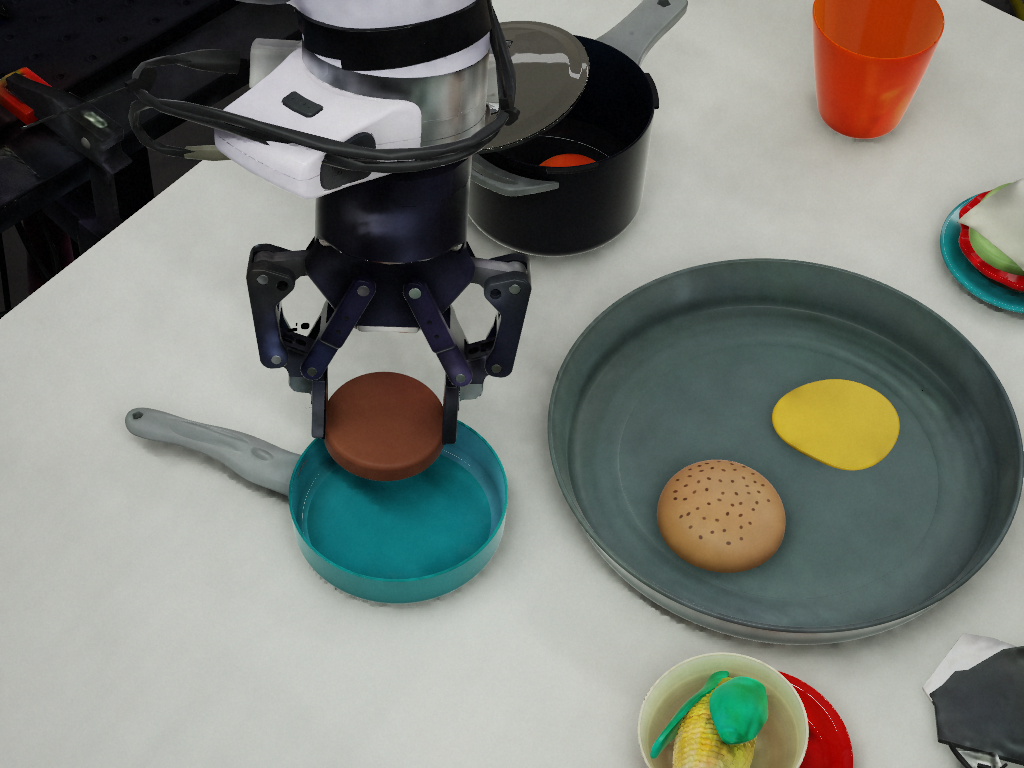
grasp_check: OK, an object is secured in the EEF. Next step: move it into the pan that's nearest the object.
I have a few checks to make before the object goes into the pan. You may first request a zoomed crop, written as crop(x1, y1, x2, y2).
crop(160, 240, 580, 660)
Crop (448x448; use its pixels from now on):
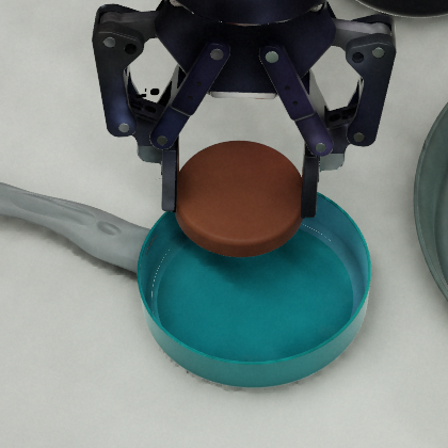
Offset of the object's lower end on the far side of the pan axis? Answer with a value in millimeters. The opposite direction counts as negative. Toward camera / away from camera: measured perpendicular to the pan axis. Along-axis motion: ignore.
31.9
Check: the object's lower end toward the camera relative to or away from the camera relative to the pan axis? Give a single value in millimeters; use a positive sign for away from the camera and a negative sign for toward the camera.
31.9
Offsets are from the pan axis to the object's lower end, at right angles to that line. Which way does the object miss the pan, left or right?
left
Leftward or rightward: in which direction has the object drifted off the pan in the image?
Leftward
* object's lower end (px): (240, 206)
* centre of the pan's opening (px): (254, 268)
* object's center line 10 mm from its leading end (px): (240, 193)
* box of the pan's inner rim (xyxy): [139, 180, 368, 361]
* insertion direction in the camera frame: [-0.02, 0.64, 0.77]
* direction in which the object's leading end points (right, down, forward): [-0.05, 0.64, 0.77]
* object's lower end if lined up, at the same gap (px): (254, 257)
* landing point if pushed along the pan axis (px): (240, 216)
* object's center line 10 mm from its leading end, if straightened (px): (239, 193)
